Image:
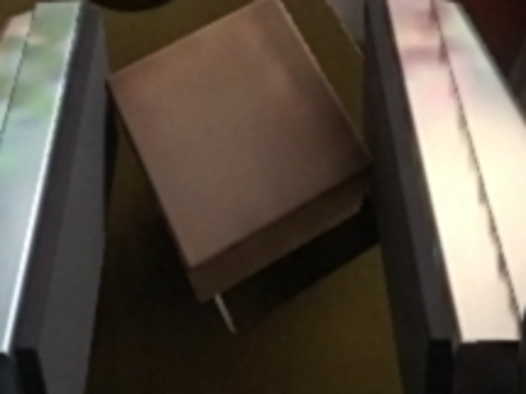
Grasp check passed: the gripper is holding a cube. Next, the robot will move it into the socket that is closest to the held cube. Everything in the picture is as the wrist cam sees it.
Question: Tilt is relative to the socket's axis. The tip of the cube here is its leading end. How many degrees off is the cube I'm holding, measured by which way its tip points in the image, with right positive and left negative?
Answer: -4°
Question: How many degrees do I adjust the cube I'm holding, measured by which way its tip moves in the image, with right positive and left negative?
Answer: 4°
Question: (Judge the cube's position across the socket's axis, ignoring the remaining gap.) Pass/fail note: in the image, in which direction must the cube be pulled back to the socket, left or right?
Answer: Right
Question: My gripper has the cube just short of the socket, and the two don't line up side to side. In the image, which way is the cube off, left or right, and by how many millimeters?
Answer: Left, 3.0 mm
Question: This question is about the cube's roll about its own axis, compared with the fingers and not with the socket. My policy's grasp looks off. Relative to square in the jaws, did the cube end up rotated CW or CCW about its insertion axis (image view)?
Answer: CCW
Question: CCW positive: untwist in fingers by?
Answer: -26°
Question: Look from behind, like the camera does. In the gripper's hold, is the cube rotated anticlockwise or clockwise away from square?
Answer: It's rotated anticlockwise by 26 degrees.
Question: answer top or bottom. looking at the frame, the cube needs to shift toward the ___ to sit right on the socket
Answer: bottom
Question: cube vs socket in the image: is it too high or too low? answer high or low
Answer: high
